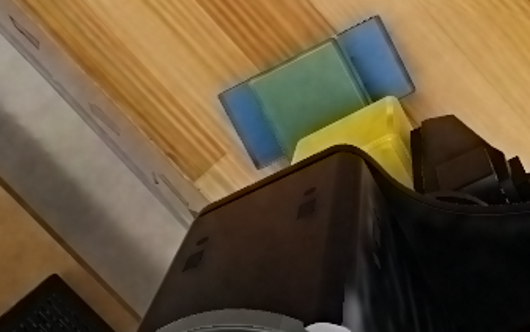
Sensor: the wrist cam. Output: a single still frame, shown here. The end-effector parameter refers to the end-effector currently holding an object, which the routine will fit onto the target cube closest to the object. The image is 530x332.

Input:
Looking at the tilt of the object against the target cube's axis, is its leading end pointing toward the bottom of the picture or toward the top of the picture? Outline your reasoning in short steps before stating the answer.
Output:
Leading end at (370, 163)
10 mm back along its center line: (370, 179)
If it were straight, that would be at (371, 171)
The difference has a component of 7.9 px toward the bottom of the picture
At about 3.86 px/mm, that's 7.9 / 3.86 = 2.0 mm
Its rear end leans asin(2.0 / 10) = 12° that way, so its leading end points toward the top of the picture
=> up
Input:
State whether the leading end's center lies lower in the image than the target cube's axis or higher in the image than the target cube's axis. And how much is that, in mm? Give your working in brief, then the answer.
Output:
Leading end at (370, 163), target cube at (313, 104)
Gap along the axis ≈ 19.2 mm
Pushed straight on, it lands at (369, 150)
Its miss has a component of 46.0 px toward the bottom of the picture
Scale that way ≈ 3.37 px/mm
Offset = 46.0 / 3.37 = 13.6 mm
=> lower, 13.6 mm
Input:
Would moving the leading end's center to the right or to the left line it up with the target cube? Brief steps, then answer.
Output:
Leading end at (370, 163), target cube at (313, 104)
Gap along the axis ≈ 19.2 mm
Pushed straight on, it lands at (369, 150)
Its miss has a component of 55.5 px to the right
Scale that way ≈ 3.42 px/mm
Offset = 55.5 / 3.42 = 16.2 mm
=> left
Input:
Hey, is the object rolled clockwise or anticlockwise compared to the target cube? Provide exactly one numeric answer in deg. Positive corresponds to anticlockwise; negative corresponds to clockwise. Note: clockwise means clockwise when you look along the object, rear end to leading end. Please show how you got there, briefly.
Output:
Across its leading end, its midline runs from (322, 187) to (420, 139)
Matched to the target cube, that would run from (321, 186) to (420, 140)
So it's rolled about 1° anticlockwise
=> 1
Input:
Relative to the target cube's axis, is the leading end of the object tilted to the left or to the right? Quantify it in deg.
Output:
right, 2°
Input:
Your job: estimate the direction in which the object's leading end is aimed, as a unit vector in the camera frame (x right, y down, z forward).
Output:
[-0.02, -0.31, 0.95]
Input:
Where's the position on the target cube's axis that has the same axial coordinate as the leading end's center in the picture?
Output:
(309, 113)
